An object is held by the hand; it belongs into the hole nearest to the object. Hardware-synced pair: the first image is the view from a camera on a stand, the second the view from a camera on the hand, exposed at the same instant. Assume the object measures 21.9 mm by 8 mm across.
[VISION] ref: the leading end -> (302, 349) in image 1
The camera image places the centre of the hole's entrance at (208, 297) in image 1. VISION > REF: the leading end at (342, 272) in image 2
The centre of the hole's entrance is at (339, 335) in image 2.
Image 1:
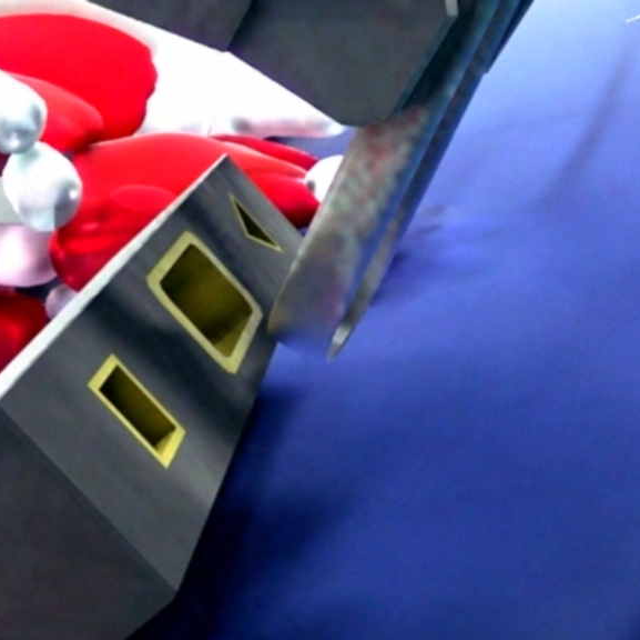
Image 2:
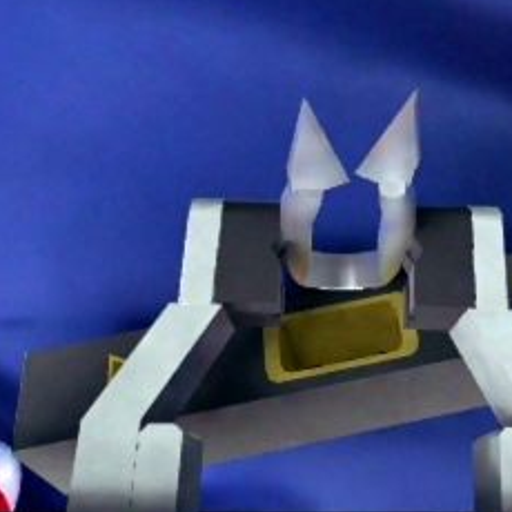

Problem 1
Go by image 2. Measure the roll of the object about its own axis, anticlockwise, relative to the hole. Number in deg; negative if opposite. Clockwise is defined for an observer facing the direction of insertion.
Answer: -9
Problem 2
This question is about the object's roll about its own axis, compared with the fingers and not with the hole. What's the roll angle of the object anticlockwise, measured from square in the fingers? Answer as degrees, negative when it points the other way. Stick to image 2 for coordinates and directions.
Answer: 2
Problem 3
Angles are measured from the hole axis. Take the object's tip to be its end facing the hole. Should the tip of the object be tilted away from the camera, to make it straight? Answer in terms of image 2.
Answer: No
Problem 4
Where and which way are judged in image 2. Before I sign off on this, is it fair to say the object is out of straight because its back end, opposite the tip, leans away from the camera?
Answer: No
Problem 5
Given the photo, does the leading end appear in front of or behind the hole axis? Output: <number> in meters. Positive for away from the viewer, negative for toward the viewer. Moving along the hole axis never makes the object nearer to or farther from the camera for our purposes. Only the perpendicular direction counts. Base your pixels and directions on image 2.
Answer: 0.0121
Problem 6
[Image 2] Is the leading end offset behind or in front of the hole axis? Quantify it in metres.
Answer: behind, 0.0121 m
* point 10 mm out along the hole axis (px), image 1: (266, 246)
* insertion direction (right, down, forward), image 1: [-0.71, 0.62, 0.33]
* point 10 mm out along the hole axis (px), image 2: (332, 313)
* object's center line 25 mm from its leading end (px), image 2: (344, 249)
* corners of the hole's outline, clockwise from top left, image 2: (276, 322), (394, 298), (404, 349), (281, 374)
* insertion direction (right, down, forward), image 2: [0.09, 0.64, 0.77]
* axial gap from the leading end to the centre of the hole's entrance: 0.0052 m
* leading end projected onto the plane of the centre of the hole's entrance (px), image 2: (345, 284)
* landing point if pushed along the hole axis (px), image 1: (271, 375)
